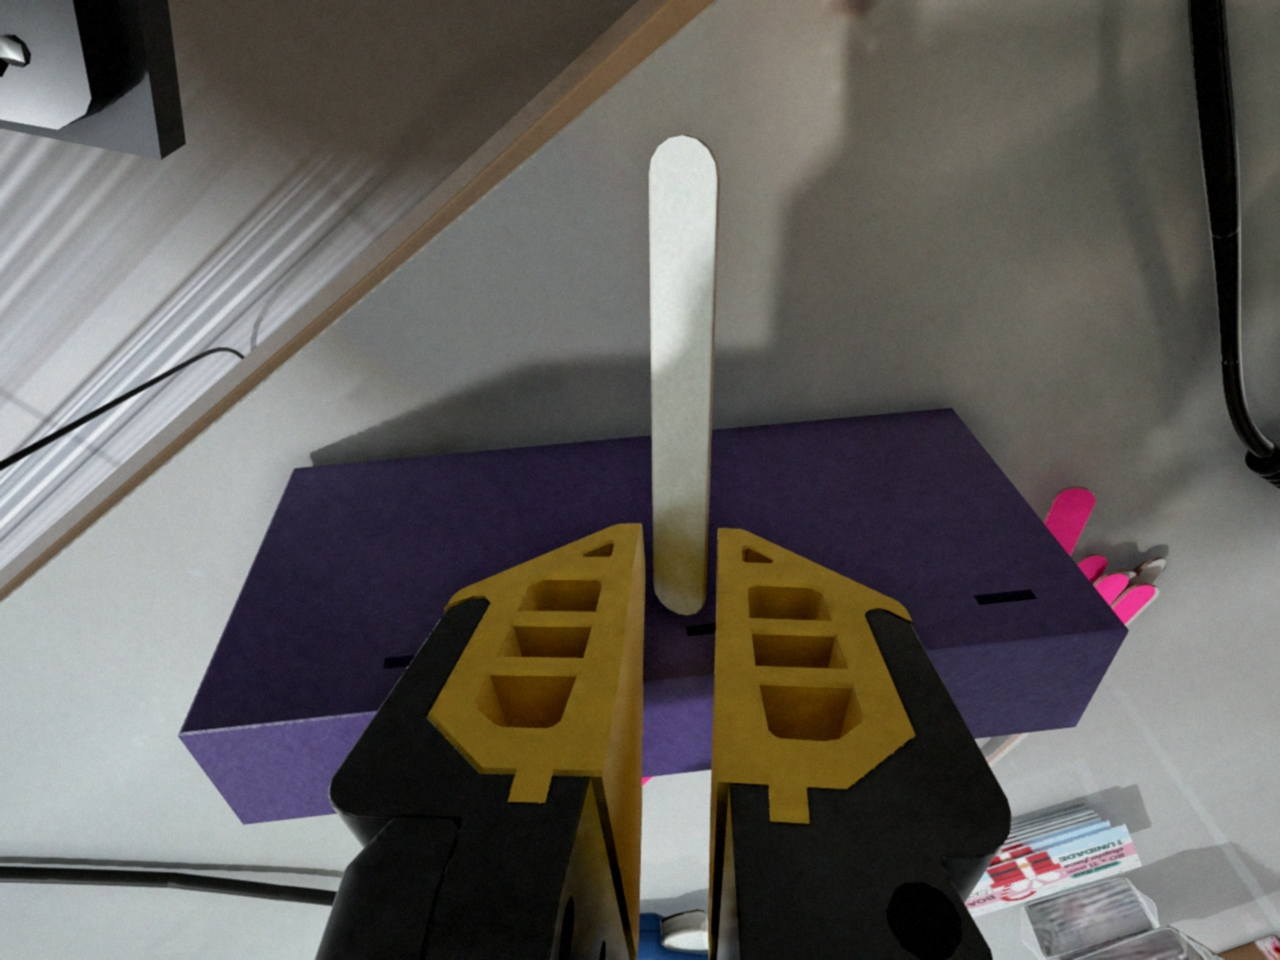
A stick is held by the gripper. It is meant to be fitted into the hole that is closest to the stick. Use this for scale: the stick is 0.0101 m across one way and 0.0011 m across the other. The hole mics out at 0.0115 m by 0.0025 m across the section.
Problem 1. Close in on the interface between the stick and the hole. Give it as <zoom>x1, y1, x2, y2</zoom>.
<zoom>570, 440, 810, 680</zoom>
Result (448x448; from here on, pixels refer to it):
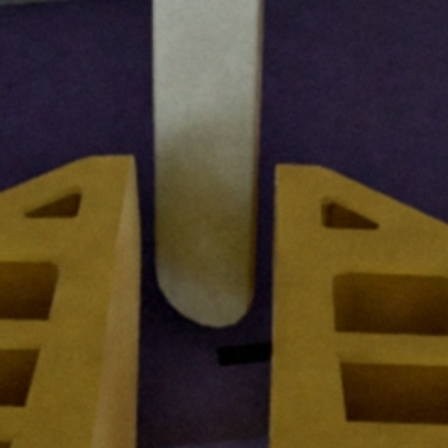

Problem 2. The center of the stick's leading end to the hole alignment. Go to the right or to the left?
right

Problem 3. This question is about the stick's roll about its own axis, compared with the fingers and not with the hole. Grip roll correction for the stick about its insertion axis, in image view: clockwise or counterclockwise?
counterclockwise

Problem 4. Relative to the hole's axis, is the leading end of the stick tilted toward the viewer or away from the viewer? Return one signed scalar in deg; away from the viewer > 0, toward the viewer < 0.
-8

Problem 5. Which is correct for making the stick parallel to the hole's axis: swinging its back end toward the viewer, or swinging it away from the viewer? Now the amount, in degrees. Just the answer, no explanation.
8 deg toward

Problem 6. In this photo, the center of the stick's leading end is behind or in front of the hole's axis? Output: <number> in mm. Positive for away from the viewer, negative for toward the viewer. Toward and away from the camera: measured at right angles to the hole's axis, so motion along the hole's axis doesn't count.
0.2

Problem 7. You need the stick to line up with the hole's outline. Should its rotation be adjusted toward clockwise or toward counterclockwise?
It should be adjusted toward counterclockwise.

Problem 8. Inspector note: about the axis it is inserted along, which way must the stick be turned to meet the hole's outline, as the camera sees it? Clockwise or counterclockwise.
counterclockwise

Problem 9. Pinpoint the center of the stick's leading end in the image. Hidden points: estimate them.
[203, 320]

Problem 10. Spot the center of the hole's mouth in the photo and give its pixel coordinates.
[274, 350]

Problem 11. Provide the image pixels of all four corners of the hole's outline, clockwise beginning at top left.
[216, 347], [327, 335], [332, 354], [219, 366]

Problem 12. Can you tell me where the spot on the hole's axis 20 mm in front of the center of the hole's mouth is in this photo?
[279, 207]

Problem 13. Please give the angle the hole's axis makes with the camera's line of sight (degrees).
41

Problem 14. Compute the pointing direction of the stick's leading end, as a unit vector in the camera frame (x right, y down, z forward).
[0.02, 0.86, 0.51]

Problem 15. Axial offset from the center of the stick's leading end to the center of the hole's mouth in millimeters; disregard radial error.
3.9 mm

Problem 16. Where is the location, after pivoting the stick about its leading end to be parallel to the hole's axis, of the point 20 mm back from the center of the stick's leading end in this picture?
[202, 172]

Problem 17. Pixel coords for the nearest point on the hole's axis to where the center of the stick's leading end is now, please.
[274, 324]
